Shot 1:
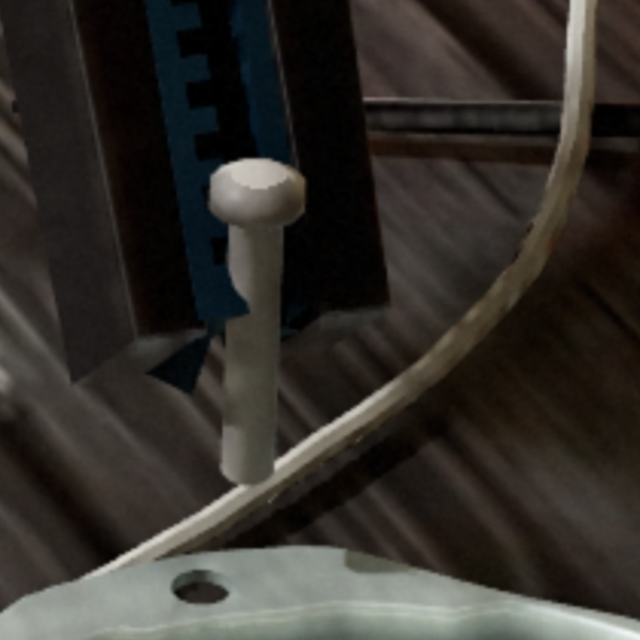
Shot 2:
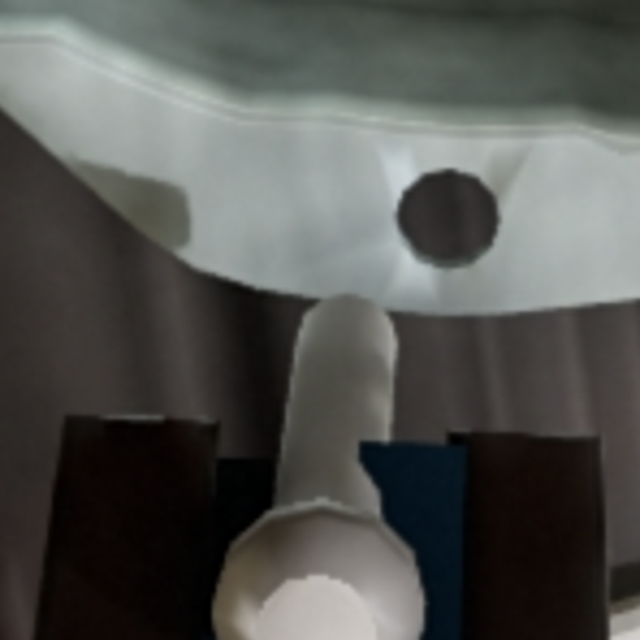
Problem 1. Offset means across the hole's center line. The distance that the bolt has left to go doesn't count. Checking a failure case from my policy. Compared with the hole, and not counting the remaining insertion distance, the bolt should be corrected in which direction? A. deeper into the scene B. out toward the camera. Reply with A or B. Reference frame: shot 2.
B
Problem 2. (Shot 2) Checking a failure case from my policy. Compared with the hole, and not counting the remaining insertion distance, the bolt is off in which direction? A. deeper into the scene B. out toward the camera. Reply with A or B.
A
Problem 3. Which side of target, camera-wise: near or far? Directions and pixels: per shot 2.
Far.
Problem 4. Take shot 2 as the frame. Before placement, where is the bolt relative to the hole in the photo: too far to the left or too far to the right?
It's too far to the left.
